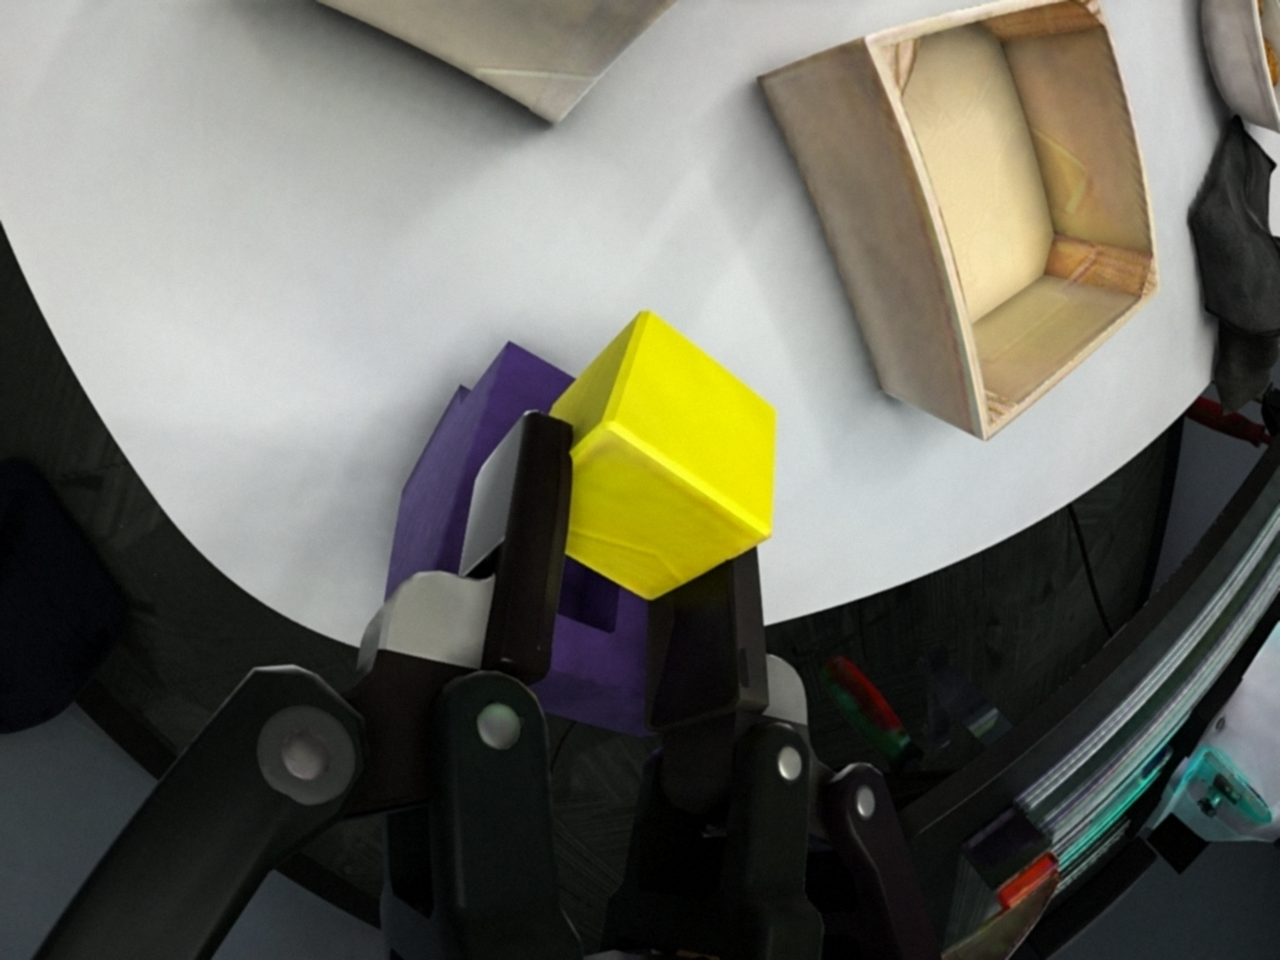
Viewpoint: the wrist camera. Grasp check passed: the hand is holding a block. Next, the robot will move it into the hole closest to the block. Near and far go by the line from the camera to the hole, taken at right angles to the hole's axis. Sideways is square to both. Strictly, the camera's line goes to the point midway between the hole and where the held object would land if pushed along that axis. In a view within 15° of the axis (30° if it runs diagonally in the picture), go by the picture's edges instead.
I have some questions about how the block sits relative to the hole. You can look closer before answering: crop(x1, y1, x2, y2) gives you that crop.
crop(300, 320, 750, 770)
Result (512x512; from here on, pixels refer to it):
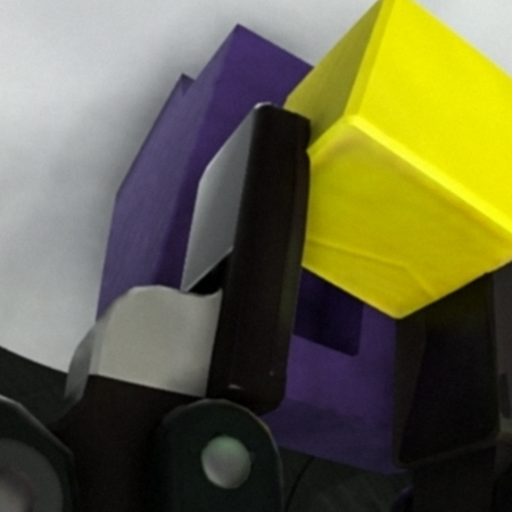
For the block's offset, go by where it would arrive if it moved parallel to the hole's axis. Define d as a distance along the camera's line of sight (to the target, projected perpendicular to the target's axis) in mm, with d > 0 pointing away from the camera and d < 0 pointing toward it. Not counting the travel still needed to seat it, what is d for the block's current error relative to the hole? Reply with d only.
-2.3
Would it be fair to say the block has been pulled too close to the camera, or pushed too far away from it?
pulled
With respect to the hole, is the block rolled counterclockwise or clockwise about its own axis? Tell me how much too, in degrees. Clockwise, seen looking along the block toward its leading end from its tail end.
Clockwise, 7°
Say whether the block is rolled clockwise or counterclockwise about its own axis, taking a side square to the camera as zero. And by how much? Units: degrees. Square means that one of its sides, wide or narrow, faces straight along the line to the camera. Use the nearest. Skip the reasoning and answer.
Counterclockwise, 27°
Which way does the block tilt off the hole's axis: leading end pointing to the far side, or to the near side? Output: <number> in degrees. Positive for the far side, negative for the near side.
0
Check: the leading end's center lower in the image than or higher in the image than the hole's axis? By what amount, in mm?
Higher, 2.3 mm
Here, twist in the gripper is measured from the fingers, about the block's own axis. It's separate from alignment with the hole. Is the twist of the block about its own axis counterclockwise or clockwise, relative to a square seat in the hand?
Clockwise
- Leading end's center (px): (339, 206)
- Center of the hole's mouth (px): (294, 257)
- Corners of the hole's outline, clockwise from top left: (235, 156), (373, 224), (357, 358), (197, 296)
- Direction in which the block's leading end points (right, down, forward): [-0.60, 0.45, 0.66]
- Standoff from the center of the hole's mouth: 19.5 mm
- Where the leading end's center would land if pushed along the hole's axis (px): (279, 252)
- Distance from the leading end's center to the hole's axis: 3.3 mm
